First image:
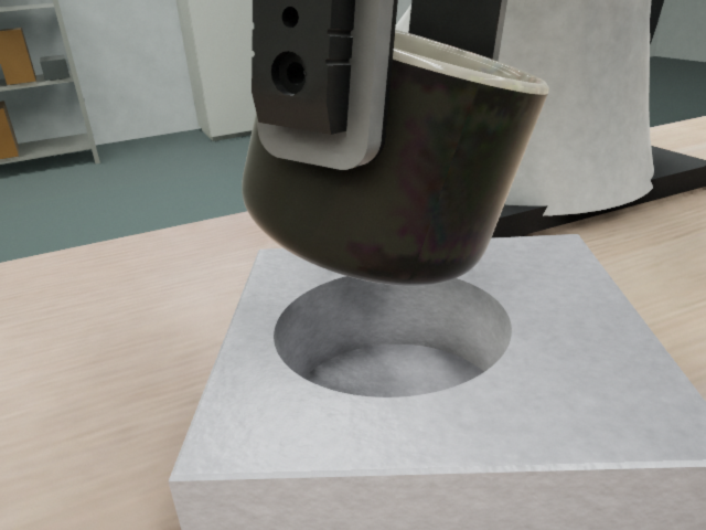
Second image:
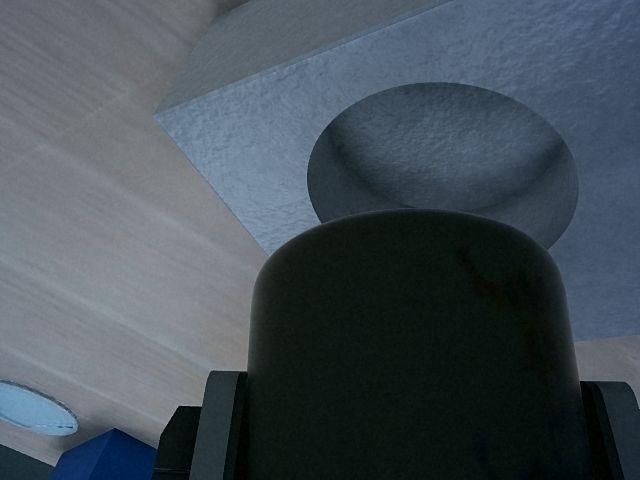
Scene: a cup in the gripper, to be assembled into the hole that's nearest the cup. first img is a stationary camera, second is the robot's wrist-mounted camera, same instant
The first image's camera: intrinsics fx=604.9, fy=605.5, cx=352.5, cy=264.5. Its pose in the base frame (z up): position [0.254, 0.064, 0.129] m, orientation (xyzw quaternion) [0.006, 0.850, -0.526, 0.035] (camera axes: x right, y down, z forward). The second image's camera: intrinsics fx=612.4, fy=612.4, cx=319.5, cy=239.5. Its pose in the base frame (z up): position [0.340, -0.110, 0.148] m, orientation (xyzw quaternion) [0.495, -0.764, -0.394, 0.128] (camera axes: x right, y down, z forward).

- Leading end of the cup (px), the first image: (357, 235)
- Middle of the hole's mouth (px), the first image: (390, 322)
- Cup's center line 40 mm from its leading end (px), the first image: (408, 64)
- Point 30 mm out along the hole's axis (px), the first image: (386, 214)
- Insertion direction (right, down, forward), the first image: [0.07, 0.89, 0.44]
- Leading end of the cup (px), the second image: (403, 267)
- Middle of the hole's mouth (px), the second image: (436, 197)
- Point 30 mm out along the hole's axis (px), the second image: (425, 303)
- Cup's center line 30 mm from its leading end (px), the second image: (411, 427)
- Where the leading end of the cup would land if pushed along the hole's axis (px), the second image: (415, 178)
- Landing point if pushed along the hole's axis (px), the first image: (364, 328)
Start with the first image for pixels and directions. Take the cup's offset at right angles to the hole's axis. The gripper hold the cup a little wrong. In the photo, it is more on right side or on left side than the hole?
Left side
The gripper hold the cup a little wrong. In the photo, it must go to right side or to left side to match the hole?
Right side
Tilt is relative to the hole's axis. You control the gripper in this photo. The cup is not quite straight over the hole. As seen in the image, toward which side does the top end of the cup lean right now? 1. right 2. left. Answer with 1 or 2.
1
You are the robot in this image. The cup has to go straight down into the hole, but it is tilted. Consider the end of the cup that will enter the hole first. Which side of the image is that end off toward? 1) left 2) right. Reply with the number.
1
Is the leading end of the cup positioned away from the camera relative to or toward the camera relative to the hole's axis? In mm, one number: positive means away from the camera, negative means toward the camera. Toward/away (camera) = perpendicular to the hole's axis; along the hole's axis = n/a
-2.0
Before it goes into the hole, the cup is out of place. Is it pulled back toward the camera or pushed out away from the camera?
Pulled back
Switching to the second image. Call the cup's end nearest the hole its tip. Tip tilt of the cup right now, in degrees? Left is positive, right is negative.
+9°
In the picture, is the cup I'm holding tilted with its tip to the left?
Yes
